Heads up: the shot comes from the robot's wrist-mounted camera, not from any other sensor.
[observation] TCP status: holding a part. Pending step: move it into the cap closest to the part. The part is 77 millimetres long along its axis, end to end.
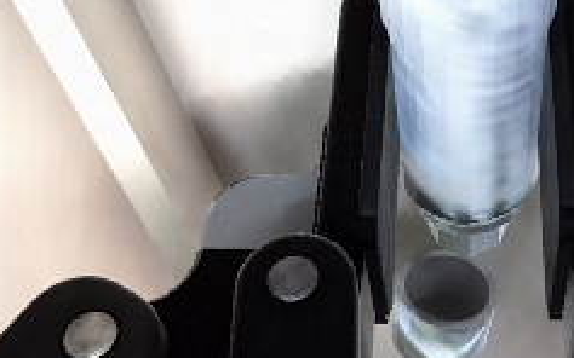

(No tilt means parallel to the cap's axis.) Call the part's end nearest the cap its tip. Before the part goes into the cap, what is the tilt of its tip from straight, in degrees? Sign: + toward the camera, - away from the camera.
-12.6°
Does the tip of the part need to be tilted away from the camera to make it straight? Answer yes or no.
no
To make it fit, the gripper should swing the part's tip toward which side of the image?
Left
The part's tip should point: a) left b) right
a
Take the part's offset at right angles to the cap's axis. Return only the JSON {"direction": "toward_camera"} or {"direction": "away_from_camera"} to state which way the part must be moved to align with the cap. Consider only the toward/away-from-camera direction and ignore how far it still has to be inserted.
{"direction": "toward_camera"}
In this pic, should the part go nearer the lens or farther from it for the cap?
Nearer
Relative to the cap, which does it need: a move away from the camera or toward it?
toward
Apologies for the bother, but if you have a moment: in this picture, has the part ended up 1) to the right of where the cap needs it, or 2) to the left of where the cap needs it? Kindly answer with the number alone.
1
